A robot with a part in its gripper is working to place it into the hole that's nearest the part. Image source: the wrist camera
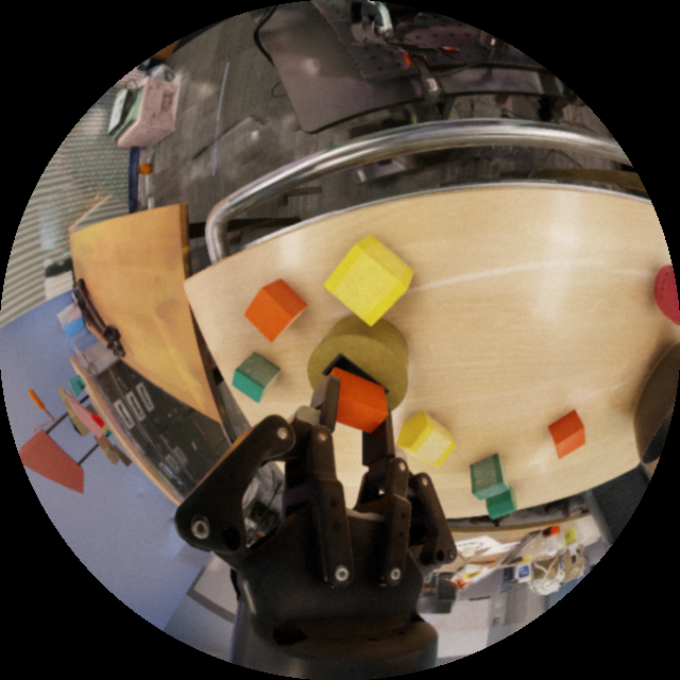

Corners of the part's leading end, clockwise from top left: [334, 365], [384, 386], [370, 403], [322, 384]

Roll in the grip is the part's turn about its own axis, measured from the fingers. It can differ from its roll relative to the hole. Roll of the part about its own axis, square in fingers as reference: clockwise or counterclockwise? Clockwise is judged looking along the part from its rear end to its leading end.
Counterclockwise

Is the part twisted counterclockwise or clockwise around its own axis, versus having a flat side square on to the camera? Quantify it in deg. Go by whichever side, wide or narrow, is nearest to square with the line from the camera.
27° clockwise

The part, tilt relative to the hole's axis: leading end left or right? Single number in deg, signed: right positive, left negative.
-13
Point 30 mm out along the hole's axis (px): [343, 412]
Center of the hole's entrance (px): [355, 382]
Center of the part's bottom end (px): [353, 386]

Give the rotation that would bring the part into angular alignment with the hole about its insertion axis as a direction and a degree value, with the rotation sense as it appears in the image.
clockwise 9 deg
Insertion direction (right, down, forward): [0.28, -0.44, 0.85]
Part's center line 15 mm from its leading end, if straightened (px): [347, 400]
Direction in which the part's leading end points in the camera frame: [0.06, -0.50, 0.86]
